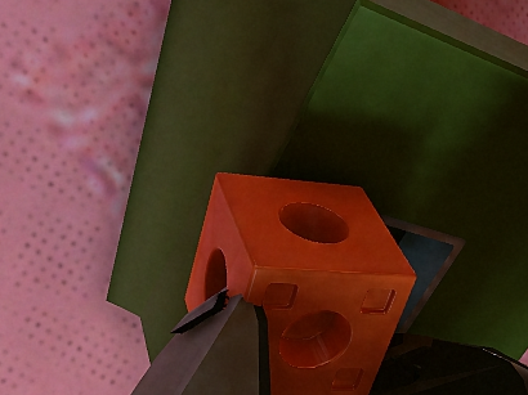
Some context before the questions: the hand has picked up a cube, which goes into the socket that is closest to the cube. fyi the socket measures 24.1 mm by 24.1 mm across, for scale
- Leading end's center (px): [272, 243]

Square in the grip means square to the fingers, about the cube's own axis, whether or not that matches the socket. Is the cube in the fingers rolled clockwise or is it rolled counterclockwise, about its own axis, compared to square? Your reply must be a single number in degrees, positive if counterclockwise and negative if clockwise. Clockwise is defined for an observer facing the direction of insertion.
11
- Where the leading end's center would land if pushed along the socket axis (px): [268, 233]

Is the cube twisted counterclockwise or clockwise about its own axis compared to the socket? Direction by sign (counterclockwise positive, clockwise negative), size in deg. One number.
11

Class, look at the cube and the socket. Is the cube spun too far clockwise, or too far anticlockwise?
anticlockwise
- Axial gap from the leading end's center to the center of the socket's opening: 2.2 mm
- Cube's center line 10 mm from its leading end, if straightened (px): [292, 289]
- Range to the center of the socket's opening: 13.3 cm
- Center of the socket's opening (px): [347, 292]
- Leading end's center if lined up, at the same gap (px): [352, 301]

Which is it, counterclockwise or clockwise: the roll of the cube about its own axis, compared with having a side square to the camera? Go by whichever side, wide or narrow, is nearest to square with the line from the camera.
Clockwise

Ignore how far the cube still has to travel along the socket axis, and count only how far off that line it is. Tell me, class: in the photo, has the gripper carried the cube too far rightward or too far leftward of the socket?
It has carried it too far leftward.

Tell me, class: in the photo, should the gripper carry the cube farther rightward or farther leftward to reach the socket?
It should carry it farther rightward.
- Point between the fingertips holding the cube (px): [295, 289]

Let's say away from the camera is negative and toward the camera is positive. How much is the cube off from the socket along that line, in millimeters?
+15.8 mm
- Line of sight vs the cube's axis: 38°
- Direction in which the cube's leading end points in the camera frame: [-0.30, -0.59, 0.75]
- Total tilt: 1°
